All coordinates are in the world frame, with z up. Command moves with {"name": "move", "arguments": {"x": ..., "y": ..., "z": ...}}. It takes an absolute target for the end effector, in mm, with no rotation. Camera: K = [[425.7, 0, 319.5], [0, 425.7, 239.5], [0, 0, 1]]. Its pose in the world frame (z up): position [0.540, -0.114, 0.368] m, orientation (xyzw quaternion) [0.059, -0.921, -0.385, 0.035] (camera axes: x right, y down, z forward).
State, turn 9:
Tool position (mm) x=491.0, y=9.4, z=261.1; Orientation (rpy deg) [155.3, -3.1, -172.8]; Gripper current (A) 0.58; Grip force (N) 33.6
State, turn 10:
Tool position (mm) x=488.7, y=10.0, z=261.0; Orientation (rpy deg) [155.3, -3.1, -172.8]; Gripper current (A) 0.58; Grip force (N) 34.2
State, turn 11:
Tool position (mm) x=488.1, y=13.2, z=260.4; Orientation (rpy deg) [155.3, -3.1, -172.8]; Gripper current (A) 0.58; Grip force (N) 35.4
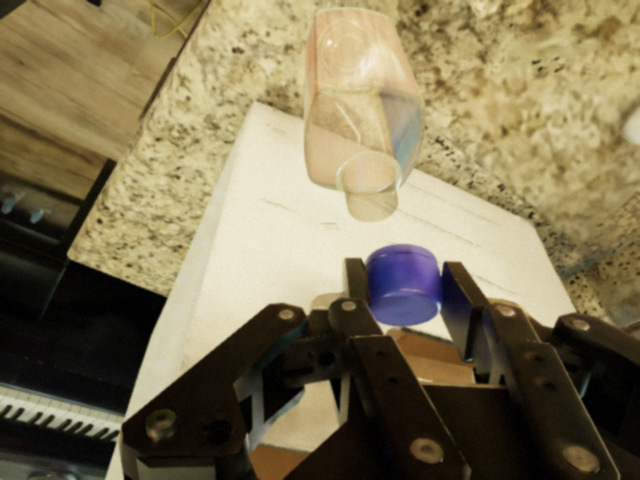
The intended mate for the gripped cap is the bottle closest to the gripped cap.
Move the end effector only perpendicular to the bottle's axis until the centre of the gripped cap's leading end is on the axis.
{"name": "move", "arguments": {"x": 497.3, "y": 8.5, "z": 260.4}}
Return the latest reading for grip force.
35.4 N
